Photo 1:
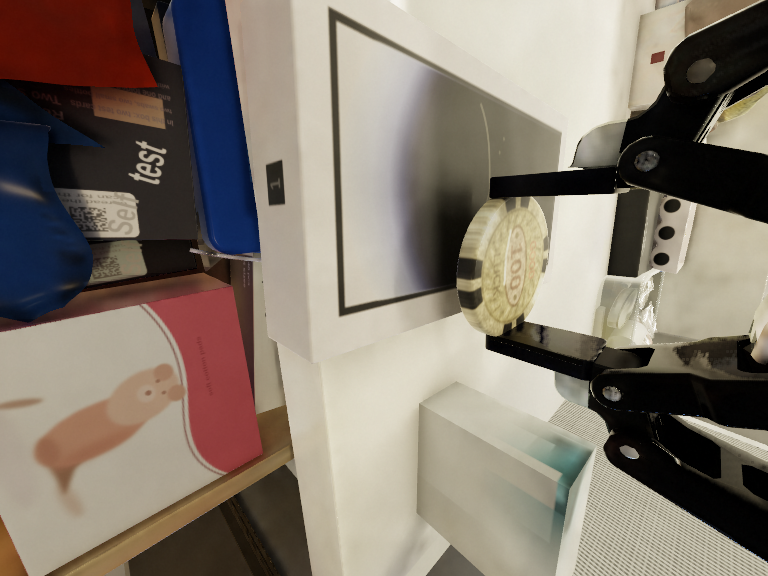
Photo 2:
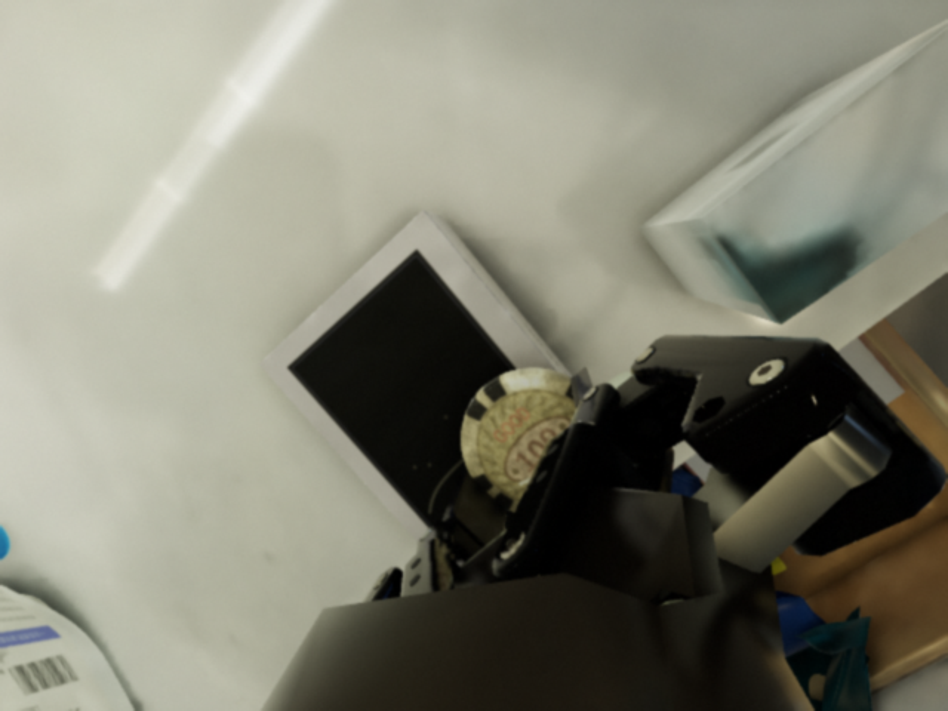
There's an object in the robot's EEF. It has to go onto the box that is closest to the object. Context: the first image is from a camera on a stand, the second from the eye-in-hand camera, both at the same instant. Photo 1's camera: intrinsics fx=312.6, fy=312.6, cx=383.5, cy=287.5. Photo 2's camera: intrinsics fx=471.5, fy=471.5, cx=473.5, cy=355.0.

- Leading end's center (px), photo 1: [500, 265]
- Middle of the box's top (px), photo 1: [487, 196]
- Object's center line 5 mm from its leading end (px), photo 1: [511, 266]
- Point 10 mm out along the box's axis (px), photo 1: [510, 195]
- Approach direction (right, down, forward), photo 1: [-0.68, -0.15, 0.71]
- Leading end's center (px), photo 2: [537, 440]
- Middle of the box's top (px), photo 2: [474, 454]
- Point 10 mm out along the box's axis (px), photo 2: [471, 465]
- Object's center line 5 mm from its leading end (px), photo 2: [538, 446]
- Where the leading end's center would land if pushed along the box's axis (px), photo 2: [537, 429]
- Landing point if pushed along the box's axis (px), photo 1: [474, 262]

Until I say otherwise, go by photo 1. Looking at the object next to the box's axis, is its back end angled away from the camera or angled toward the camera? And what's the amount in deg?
Toward, 2°

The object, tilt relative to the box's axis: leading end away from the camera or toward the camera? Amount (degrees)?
Away, 2°

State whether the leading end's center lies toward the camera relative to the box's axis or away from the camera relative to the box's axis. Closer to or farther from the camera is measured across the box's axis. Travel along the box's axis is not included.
Toward

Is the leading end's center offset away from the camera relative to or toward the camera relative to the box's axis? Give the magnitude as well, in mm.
Toward, 6.2 mm

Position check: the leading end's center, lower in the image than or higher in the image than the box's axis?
Lower

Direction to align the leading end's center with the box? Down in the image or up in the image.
Up

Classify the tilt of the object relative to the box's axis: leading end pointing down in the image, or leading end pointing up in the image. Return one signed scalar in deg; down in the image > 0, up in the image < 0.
-1

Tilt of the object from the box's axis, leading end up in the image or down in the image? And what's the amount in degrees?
Up, 1°

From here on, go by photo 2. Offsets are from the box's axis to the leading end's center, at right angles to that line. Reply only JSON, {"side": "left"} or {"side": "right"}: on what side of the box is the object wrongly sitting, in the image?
{"side": "right"}
